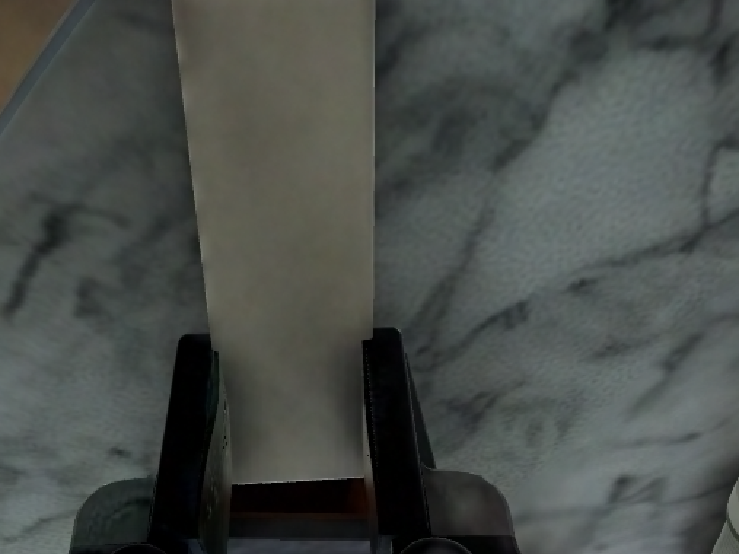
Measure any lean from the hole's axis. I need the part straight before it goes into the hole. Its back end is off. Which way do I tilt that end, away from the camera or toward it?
Toward the camera.
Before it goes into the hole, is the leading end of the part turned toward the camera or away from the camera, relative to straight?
toward
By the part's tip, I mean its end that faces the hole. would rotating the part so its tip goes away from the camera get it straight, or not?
yes
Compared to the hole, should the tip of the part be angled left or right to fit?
Left.
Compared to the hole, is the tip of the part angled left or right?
Right.
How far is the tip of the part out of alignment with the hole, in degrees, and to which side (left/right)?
10.5 degrees, right
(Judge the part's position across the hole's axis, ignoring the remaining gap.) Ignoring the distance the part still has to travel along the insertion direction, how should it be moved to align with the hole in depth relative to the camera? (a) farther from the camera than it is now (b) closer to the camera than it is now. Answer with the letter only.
a
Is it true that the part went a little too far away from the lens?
No
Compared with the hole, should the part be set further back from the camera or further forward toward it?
Further back
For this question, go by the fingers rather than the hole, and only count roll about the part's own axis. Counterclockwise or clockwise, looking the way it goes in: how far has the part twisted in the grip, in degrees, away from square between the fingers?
counterclockwise, 3.0 degrees
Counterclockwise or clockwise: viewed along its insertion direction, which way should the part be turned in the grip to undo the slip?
It should be turned clockwise in the grip.
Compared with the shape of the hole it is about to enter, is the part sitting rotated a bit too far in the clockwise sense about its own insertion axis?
Yes
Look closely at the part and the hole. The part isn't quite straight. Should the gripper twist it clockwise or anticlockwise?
anticlockwise
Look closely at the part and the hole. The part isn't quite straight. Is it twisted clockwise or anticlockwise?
clockwise
